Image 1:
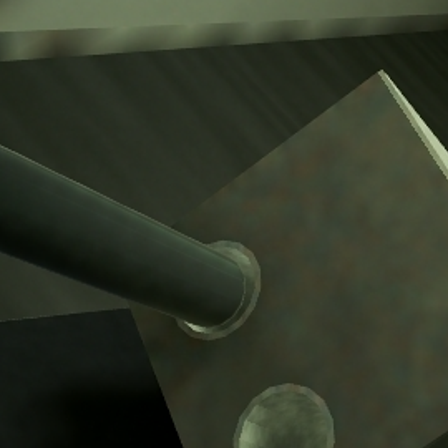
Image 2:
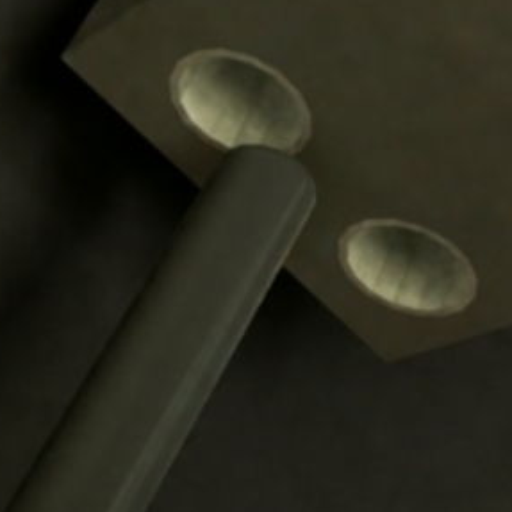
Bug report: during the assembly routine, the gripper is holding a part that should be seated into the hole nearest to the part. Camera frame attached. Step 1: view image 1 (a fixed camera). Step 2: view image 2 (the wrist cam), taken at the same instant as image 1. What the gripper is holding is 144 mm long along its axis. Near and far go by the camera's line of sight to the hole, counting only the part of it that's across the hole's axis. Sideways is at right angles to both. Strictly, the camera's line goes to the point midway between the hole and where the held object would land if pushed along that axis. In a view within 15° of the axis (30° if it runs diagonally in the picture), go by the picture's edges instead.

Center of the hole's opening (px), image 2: (239, 106)
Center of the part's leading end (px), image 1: (221, 294)
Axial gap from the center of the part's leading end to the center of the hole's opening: 5.9 mm
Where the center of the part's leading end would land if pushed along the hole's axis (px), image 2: (293, 132)
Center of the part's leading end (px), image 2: (274, 170)
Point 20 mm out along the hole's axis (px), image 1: (132, 241)
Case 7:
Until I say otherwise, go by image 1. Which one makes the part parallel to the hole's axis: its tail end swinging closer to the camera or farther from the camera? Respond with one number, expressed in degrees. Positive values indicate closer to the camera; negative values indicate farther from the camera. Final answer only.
3.3
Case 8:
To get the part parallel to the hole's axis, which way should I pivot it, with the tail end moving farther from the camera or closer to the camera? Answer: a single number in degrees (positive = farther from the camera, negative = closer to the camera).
-3.3
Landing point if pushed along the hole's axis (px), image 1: (243, 307)
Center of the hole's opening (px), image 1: (215, 289)
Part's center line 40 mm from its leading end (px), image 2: (97, 478)
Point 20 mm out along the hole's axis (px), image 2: (169, 238)
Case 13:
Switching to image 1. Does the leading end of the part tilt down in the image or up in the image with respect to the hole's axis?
Up
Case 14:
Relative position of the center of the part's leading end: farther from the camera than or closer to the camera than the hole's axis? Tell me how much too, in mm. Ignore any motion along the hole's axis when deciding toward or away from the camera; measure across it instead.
Closer, 6.5 mm
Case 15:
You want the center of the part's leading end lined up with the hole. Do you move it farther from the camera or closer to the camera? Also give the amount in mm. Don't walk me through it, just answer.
Farther, 6.5 mm
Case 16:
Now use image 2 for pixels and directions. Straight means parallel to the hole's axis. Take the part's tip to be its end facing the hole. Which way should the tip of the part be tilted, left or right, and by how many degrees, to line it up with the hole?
Left, 3.0 degrees
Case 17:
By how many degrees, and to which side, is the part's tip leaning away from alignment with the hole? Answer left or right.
3.0 degrees, right
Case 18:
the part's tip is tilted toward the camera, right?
yes
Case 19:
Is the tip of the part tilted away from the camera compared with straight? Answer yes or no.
no
